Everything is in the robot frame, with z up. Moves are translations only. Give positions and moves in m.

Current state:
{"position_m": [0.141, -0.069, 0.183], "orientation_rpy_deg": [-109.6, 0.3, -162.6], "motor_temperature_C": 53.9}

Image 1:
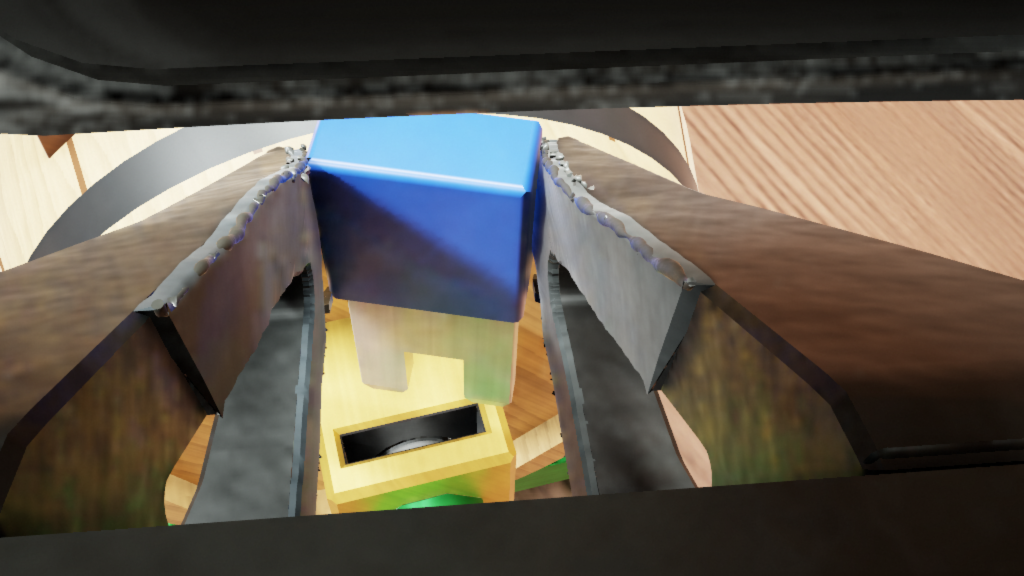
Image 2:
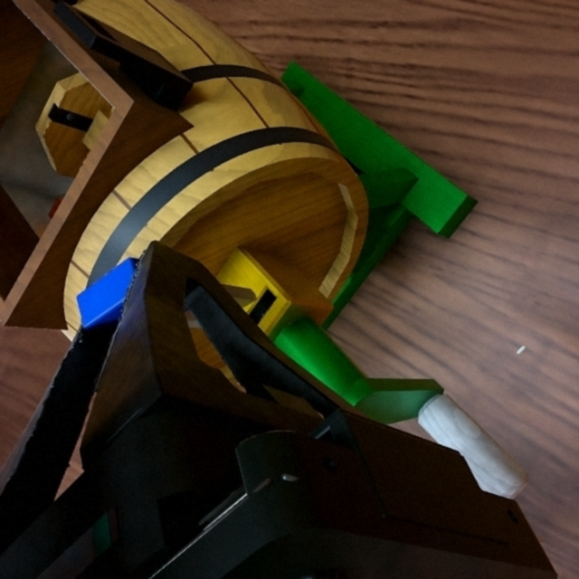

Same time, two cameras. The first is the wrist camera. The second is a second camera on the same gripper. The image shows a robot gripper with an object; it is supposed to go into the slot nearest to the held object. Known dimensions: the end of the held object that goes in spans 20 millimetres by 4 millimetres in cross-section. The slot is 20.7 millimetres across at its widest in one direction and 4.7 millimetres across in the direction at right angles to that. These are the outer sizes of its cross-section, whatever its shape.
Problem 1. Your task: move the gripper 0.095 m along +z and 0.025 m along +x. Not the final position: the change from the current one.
[0.025, 0.000, 0.095]
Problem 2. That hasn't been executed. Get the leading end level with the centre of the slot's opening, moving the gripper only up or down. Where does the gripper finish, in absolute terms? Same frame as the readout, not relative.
[0.141, -0.069, 0.168]
